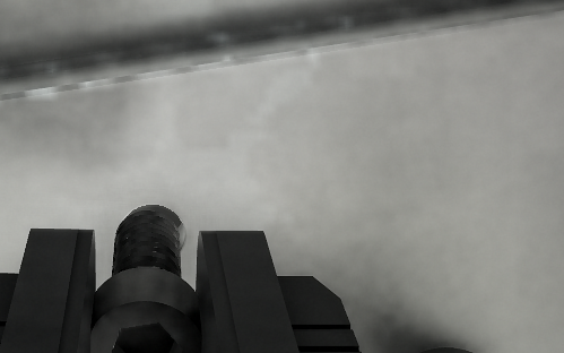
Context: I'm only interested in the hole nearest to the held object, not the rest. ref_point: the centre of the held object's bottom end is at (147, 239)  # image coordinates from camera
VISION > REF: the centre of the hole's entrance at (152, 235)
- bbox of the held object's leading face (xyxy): [114, 209, 179, 268]
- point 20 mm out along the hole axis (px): (148, 300)
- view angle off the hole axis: 24°
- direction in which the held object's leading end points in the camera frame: [0.02, -0.39, 0.92]
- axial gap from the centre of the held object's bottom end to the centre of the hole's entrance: 14.2 mm
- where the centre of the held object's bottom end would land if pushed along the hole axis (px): (150, 197)
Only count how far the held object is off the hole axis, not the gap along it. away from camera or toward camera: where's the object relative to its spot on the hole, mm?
toward camera, 5.7 mm
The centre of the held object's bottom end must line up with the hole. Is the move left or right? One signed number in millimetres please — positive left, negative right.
-0.7
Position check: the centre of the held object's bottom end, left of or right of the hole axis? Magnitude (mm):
left, 0.7 mm
